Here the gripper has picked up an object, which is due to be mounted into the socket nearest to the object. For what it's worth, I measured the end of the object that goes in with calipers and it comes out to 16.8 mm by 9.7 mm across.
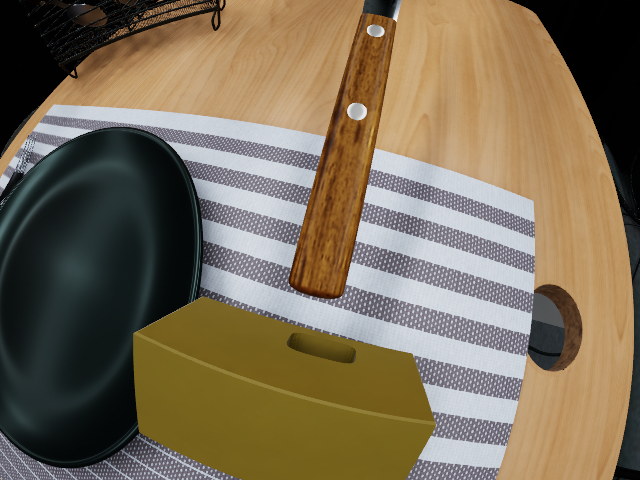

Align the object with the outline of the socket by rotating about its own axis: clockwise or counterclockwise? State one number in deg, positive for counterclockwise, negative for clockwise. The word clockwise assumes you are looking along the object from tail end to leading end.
-3
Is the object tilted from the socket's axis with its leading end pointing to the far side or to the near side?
Near side
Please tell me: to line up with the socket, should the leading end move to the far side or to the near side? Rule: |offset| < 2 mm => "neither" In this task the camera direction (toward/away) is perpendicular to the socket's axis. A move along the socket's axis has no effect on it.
Near side
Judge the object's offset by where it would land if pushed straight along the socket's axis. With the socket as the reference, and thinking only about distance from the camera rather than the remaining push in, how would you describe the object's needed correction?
Closer to the camera
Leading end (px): (314, 296)
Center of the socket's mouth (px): (322, 347)
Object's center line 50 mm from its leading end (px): (351, 137)
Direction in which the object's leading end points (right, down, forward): [-0.23, 0.97, 0.00]
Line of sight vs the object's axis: 80°
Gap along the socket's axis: 11.5 mm
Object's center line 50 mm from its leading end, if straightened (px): (352, 131)
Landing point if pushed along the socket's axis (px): (305, 330)
